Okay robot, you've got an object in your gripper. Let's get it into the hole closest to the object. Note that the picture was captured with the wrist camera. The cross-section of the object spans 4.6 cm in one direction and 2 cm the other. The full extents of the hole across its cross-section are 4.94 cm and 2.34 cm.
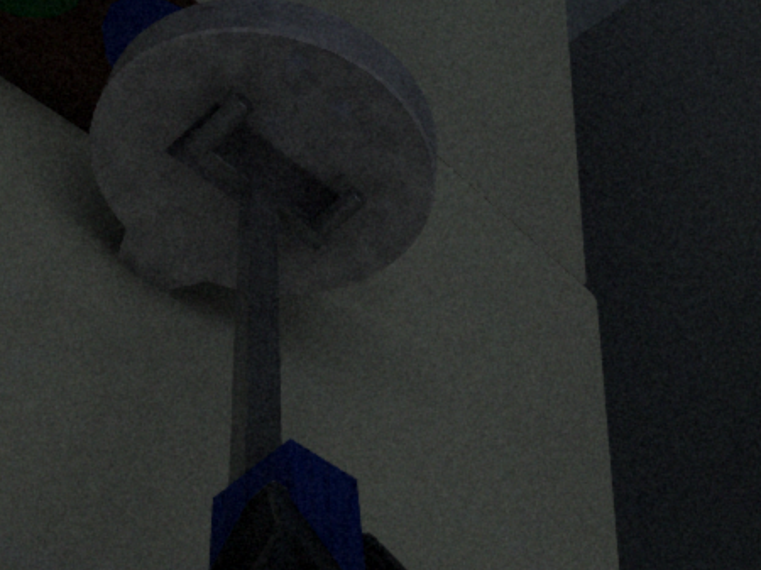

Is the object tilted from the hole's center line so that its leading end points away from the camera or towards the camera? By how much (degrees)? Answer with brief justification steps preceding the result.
Leading end at (277, 168)
50 mm back along its center line: (280, 285)
If it were straight, that would be at (248, 312)
The difference has a component of 28.7 px towards the camera
At about 2.93 px/mm, that's 28.7 / 2.93 = 9.8 mm
Its tail end leans asin(9.8 / 50) = 11° that way, so its leading end points away from the camera
Answer: 11° away
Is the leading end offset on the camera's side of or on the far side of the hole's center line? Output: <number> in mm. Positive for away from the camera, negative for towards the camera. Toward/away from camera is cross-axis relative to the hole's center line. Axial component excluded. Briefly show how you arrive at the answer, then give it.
Leading end at (277, 168), hole at (262, 180)
Gap along the axis ≈ 5.6 mm
Pushed straight in, it lands at (280, 154)
Its miss has a component of 28.9 px towards the camera
Scale that way ≈ 2.8 px/mm
Offset = 28.9 / 2.8 = 10.3 mm
Answer: -10.3
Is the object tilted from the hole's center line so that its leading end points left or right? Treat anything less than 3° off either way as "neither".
left
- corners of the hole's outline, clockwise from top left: (163, 150), (217, 101), (356, 208), (301, 248)
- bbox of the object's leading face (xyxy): [184, 87, 366, 240]
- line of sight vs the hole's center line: 42°
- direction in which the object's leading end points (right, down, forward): [-0.07, -0.61, 0.79]
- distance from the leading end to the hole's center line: 10.9 mm
